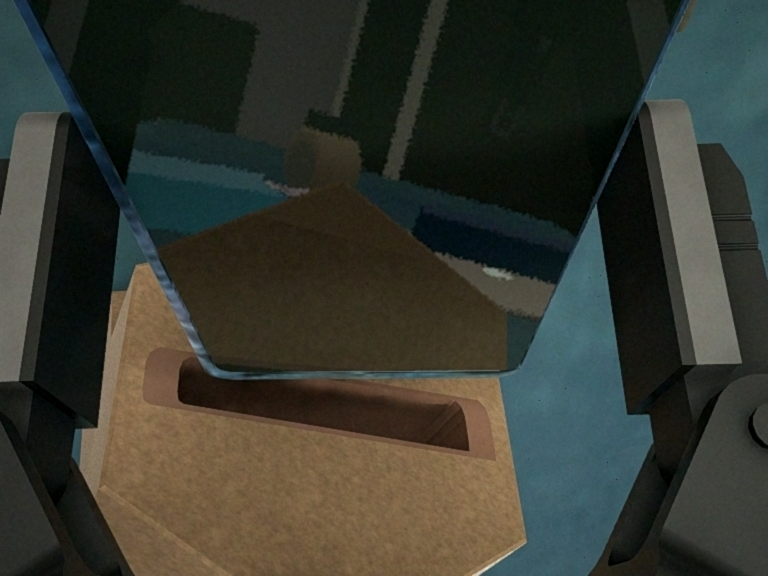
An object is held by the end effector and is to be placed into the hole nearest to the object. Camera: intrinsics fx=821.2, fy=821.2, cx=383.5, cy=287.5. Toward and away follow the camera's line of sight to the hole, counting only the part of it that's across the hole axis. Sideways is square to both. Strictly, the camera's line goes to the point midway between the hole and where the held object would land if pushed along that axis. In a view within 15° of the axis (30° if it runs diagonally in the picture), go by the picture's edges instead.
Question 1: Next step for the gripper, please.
Swing the object's tail end 13° right and 24° away from the camera, pivoting on its leading end. Then guide it straight in.
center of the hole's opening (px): (332, 402)
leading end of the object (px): (361, 363)
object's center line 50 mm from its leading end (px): (359, 261)
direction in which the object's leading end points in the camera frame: [-0.02, 0.45, 0.89]
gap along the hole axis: 18.3 mm
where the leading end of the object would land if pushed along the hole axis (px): (332, 401)
